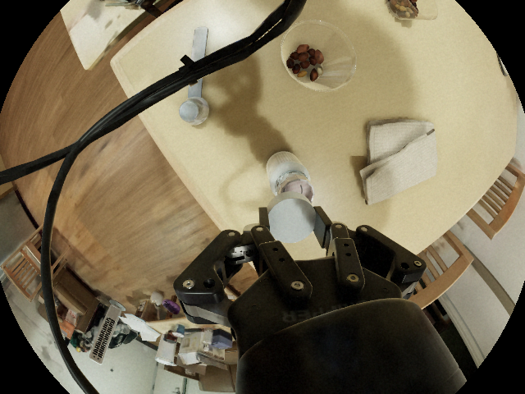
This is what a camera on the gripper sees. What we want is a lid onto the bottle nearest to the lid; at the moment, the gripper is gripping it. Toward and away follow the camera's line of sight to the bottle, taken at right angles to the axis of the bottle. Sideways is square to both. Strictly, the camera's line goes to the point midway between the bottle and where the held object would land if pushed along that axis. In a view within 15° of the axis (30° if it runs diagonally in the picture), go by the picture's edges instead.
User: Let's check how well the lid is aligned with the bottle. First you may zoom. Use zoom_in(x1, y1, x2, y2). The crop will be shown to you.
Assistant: zoom_in(240, 160, 340, 260)
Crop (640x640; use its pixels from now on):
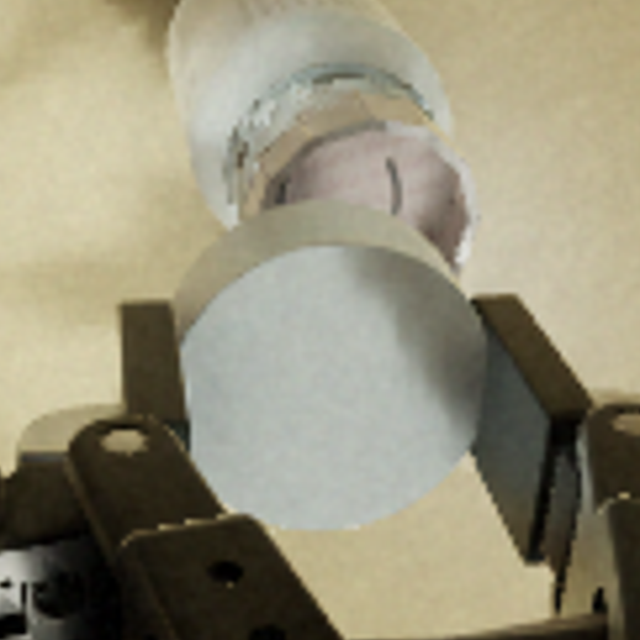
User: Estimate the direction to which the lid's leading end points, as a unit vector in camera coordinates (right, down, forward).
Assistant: [-0.02, -0.35, 0.94]
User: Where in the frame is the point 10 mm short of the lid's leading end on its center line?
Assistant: (326, 374)
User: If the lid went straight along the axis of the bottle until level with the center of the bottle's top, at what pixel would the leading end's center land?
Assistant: (286, 259)
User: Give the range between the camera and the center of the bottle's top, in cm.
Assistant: 20.0 cm
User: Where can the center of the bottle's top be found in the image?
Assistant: (369, 227)
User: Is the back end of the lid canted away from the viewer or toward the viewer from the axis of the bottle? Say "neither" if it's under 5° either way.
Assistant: toward
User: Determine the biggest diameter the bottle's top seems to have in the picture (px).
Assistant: 234 px
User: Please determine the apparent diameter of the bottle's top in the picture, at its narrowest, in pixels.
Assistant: 199 px
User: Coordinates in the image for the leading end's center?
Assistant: (315, 343)
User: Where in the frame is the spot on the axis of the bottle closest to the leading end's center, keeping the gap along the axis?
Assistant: (409, 307)
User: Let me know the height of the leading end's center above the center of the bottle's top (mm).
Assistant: 26.0 mm
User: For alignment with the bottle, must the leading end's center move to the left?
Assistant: no
